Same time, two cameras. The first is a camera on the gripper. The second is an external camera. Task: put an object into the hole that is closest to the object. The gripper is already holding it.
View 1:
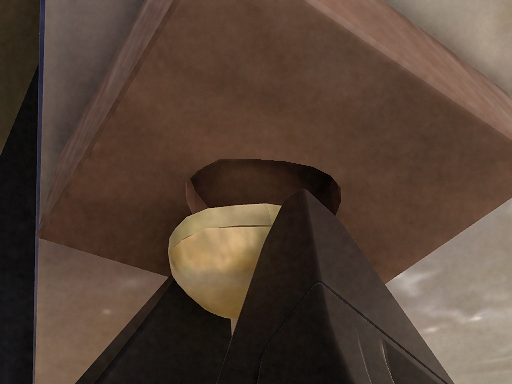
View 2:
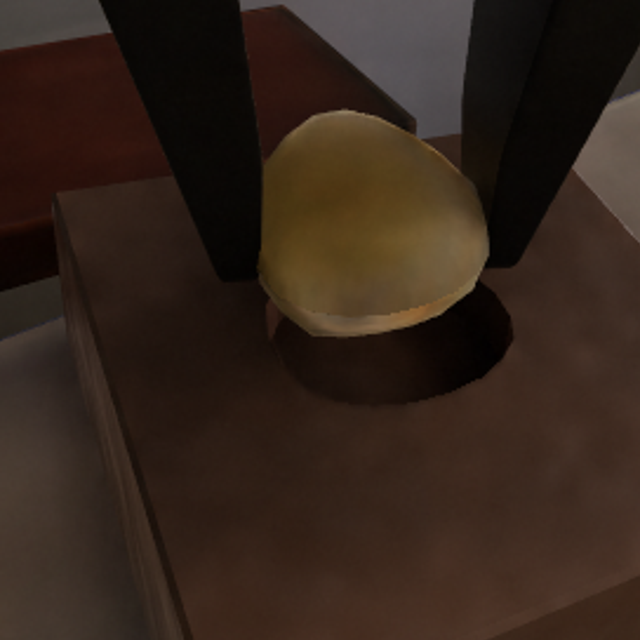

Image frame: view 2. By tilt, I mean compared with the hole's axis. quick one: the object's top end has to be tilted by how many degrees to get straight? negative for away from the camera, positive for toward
-7.2°

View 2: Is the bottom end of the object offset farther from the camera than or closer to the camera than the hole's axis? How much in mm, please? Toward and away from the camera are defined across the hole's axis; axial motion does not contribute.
1 mm farther

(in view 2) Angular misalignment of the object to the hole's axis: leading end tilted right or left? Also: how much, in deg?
1.2° left

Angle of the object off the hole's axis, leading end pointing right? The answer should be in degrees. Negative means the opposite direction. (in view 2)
-1.2
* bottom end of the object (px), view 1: (242, 238)
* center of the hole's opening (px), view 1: (260, 207)
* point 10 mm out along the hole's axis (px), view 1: (264, 250)
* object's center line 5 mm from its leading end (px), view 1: (246, 262)
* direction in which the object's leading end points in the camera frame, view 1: [-0.15, -0.78, 0.61]
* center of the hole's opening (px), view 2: (382, 308)
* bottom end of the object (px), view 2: (355, 252)
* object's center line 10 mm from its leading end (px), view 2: (361, 185)
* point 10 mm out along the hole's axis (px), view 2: (389, 238)
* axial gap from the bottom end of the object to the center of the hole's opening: 7 mm
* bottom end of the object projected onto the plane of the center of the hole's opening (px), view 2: (351, 297)
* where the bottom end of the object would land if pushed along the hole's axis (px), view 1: (240, 210)

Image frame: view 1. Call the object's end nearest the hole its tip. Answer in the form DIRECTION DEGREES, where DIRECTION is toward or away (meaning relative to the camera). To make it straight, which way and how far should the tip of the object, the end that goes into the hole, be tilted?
away 5.7

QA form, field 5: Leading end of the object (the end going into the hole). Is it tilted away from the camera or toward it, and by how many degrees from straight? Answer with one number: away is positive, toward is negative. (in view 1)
-5.7°
